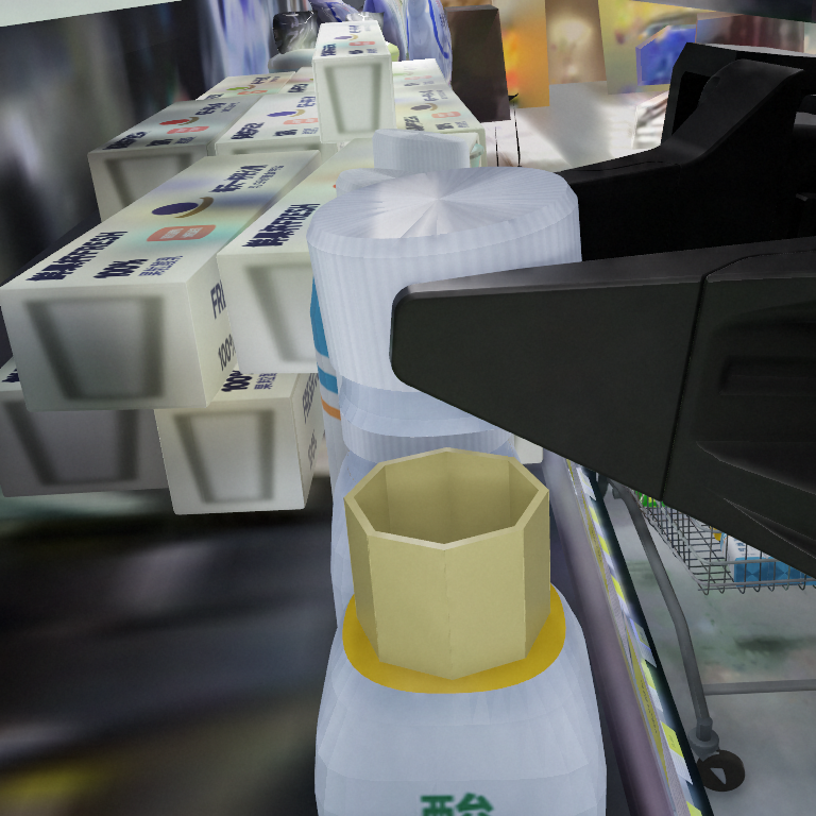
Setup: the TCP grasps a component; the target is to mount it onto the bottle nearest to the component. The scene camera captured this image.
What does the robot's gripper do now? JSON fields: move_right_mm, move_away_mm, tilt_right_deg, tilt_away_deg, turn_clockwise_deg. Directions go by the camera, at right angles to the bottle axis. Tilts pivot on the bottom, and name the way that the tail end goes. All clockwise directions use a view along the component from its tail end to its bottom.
{"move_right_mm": -3.3, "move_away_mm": -1.2, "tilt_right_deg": 4, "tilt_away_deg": 1, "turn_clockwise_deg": 0}

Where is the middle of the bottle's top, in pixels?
(445, 493)

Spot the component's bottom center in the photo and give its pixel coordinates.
(461, 376)

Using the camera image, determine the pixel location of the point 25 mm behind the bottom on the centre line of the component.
(439, 208)

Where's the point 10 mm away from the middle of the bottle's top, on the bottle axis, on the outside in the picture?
(441, 435)

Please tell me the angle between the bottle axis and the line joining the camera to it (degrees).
60 degrees

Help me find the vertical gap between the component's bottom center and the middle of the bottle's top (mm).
18.8 mm

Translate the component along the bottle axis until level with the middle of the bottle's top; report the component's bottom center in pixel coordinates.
(466, 488)

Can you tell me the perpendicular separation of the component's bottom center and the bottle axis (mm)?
3.5 mm
